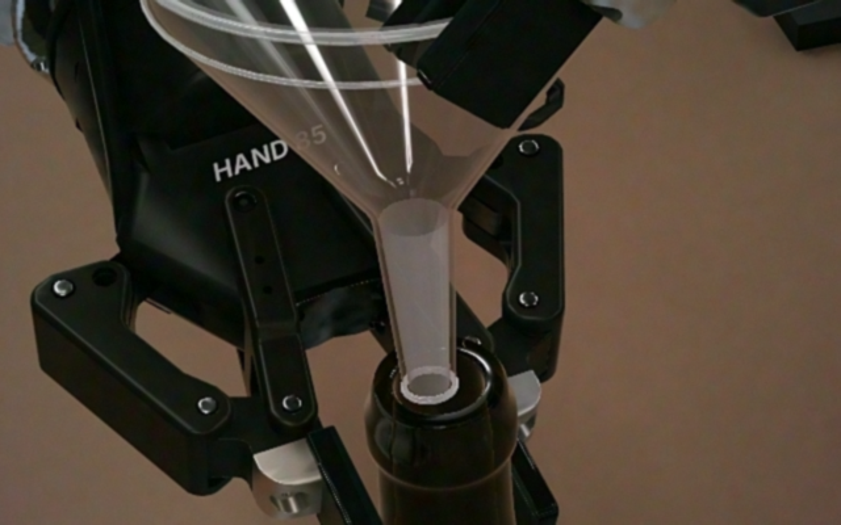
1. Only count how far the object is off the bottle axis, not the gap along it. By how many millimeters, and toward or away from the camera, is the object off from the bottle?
6.5 mm toward the camera.
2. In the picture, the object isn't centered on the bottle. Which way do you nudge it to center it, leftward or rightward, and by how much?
Rightward, 1.9 mm
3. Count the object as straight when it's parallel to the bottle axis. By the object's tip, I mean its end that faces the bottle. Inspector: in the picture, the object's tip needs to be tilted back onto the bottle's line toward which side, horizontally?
Left
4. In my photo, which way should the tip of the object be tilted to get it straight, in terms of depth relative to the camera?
Away from the camera
